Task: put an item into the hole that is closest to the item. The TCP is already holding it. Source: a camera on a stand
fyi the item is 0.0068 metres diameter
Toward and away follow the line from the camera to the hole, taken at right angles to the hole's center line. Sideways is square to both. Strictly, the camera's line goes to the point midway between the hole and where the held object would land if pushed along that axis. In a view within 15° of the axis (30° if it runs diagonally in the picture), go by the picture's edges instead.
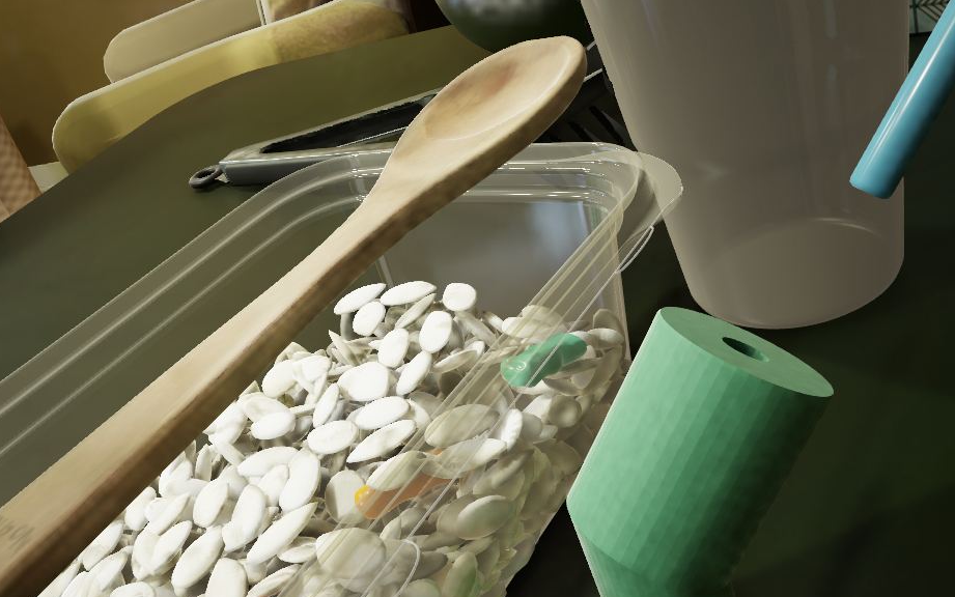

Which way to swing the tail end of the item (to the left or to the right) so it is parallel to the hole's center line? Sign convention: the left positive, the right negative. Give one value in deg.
1
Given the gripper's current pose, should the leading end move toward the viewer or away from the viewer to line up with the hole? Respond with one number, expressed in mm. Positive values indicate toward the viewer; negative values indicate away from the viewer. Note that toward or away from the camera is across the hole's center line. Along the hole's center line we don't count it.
3.2
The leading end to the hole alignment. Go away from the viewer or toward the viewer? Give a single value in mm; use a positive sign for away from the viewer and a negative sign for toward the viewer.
-3.2
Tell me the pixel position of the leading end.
(867, 192)
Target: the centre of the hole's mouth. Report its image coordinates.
(745, 349)
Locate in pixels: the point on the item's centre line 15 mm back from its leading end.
(918, 103)
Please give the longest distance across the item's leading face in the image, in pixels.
45
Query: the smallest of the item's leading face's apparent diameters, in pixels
2
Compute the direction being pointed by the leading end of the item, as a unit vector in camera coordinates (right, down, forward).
[-0.38, 0.87, 0.33]
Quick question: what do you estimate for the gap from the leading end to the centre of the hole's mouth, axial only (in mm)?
30.5
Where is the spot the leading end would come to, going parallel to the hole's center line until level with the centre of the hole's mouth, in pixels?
(776, 360)
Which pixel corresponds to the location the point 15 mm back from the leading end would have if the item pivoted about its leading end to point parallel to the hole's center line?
(916, 102)
